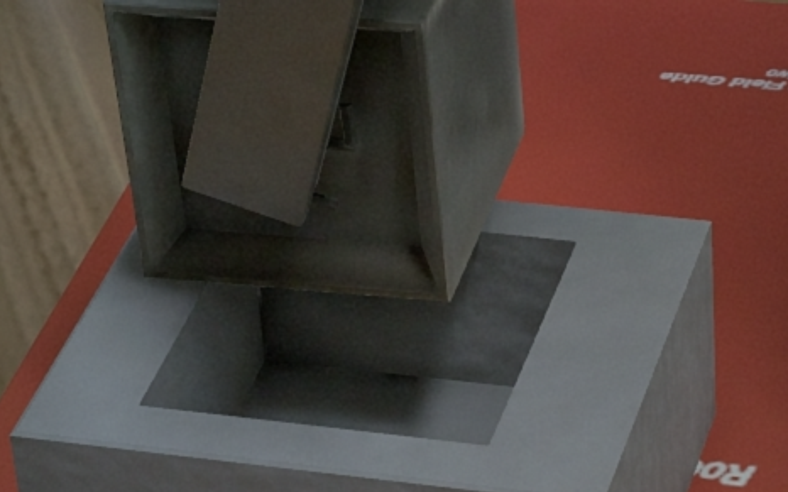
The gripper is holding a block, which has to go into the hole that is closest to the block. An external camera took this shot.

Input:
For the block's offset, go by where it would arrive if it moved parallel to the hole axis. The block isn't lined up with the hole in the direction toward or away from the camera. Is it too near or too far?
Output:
Too far
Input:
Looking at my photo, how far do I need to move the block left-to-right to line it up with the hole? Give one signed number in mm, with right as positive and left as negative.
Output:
+2.4 mm
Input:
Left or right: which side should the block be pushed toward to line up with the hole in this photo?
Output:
right
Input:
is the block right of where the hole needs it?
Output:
no
